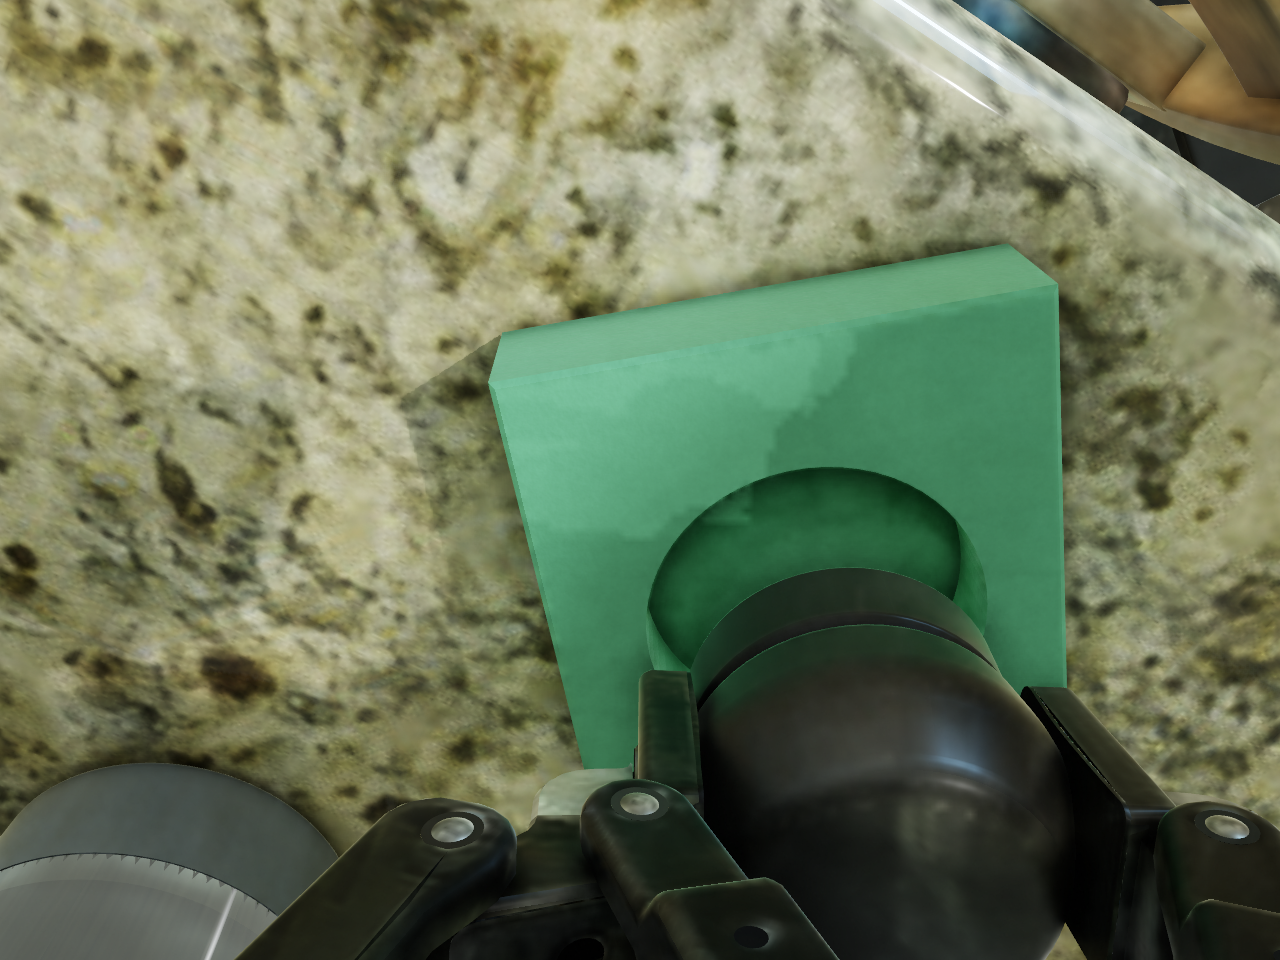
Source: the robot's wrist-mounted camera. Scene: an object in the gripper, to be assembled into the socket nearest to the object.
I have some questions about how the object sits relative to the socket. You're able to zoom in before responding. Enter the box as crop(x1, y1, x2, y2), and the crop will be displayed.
crop(570, 240, 1250, 920)
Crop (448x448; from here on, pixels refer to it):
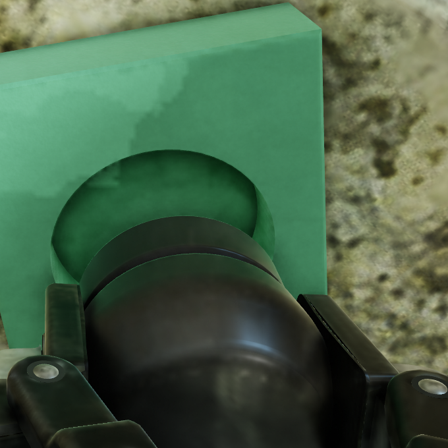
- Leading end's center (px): [177, 303]
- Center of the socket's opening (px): [162, 252]
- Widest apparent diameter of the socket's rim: 226 px
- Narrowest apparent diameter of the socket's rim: 191 px
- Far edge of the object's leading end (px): [199, 380]
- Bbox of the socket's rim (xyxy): [51, 150, 275, 342]
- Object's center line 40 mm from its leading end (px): [208, 435]
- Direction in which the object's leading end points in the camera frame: [0.01, -0.43, 0.90]
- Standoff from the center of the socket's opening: 9.1 mm
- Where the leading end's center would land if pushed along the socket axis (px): [170, 281]

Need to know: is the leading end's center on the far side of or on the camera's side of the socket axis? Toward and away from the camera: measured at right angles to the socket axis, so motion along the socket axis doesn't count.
Far side

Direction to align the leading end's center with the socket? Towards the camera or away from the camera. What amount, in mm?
Towards, 8.5 mm
